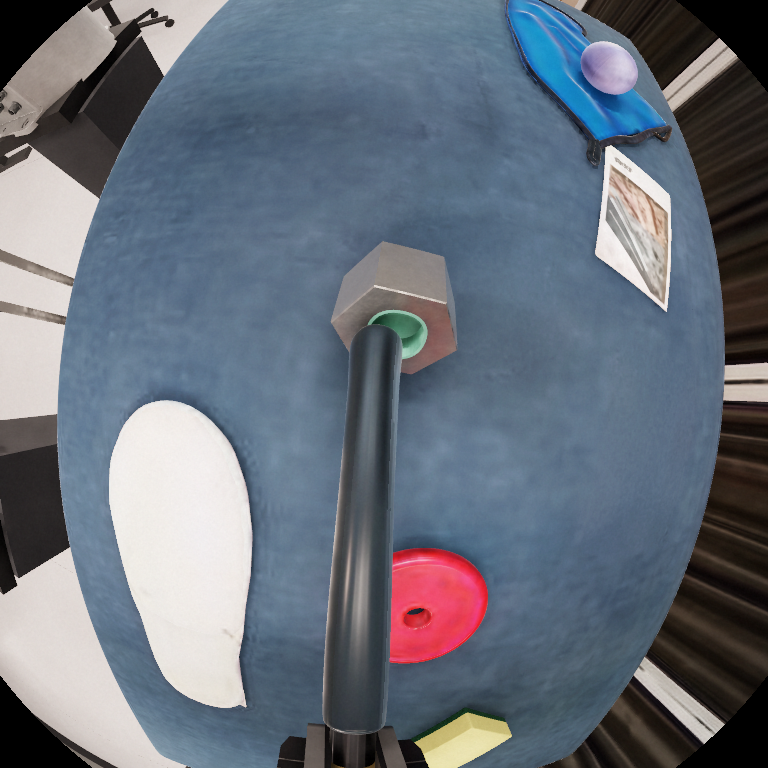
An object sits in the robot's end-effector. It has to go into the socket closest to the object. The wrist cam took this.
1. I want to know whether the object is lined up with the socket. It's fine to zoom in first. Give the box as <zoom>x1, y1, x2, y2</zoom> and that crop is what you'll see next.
<zoom>240, 250, 580, 590</zoom>
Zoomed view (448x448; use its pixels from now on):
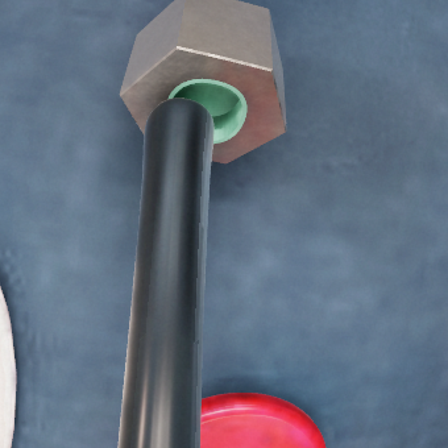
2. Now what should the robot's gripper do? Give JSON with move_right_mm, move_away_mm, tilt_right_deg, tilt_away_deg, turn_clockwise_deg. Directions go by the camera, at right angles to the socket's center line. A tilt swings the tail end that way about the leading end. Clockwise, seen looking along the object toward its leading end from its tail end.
{"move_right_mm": 7.3, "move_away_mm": -1.3, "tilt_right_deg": -3, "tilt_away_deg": 1, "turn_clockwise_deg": 0}
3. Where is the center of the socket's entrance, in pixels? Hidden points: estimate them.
[205, 114]
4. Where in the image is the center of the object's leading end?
[179, 121]
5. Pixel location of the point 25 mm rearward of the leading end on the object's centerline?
[174, 191]
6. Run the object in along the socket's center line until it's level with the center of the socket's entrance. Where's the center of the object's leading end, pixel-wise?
[180, 114]
